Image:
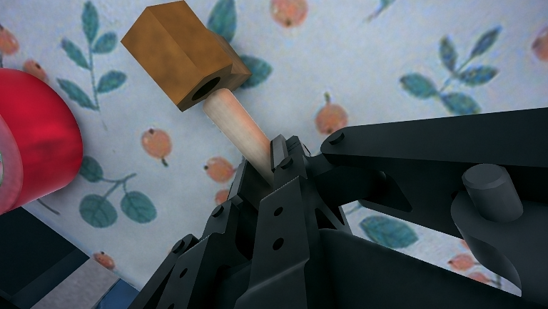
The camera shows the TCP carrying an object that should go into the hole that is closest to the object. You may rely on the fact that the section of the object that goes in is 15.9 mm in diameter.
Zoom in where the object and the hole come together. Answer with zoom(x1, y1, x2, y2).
zoom(180, 60, 310, 190)
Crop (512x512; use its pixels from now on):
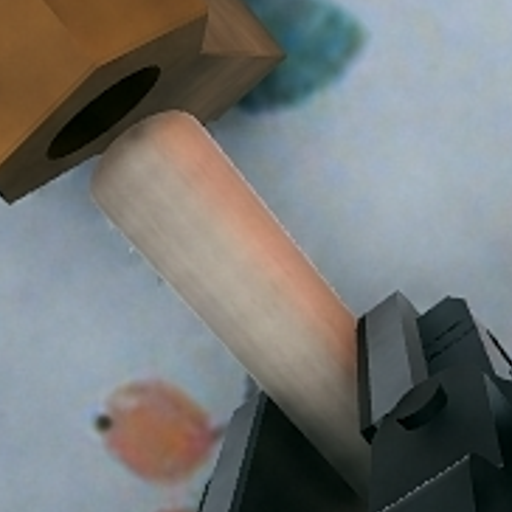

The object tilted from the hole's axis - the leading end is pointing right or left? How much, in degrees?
left, 1°

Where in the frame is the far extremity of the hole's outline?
[114, 125]

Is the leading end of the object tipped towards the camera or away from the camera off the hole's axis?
towards

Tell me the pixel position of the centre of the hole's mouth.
[104, 113]

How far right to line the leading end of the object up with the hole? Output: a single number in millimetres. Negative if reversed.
0.0

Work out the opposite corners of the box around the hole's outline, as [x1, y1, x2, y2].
[46, 65, 160, 159]

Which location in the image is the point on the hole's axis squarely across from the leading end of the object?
[120, 132]

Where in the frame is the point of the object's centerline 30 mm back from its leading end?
[284, 323]

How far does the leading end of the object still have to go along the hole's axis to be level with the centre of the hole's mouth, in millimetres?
2.8 mm

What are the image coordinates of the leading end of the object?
[122, 134]

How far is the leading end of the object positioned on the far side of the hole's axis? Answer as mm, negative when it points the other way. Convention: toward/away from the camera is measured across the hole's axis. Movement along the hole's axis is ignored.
1.7

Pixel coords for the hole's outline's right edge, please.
[160, 68]

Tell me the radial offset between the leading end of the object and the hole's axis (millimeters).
1.7 mm
